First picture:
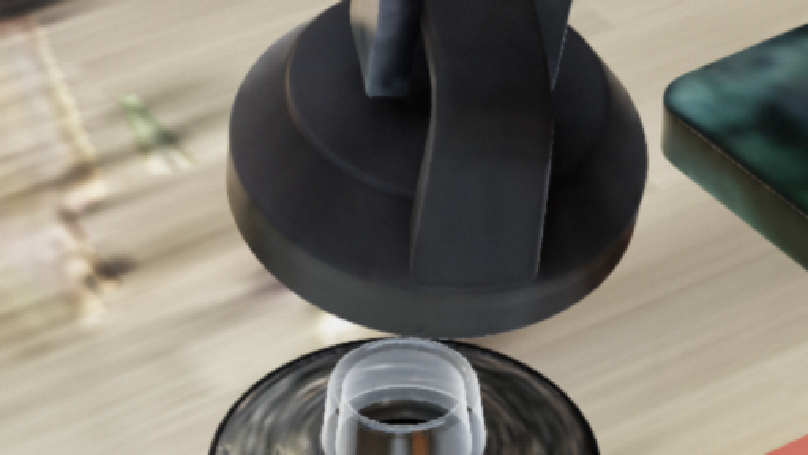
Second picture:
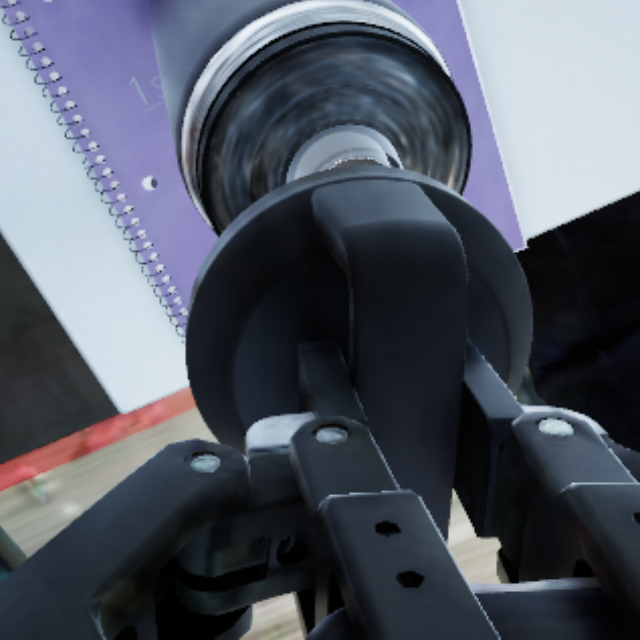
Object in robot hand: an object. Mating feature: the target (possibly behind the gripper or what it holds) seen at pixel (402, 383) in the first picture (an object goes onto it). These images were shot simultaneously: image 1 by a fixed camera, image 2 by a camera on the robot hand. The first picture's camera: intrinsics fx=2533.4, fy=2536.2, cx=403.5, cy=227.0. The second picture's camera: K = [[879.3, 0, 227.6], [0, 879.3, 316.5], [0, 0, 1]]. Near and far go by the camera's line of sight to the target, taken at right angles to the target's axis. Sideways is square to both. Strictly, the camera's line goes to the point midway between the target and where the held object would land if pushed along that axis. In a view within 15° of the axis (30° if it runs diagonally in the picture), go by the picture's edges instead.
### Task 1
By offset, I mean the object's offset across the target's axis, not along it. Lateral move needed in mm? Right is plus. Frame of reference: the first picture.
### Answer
-6 mm
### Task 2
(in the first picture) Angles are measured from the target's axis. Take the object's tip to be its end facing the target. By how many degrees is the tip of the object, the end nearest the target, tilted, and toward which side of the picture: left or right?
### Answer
6° to the left
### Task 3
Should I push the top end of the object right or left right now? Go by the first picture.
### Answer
Left
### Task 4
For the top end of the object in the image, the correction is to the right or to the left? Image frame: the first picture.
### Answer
left
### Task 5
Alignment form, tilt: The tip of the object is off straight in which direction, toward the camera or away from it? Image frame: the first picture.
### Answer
The tip is off straight by 9° away from the camera.
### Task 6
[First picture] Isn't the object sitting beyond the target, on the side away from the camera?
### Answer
Yes
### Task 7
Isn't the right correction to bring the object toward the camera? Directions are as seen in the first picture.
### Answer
Yes
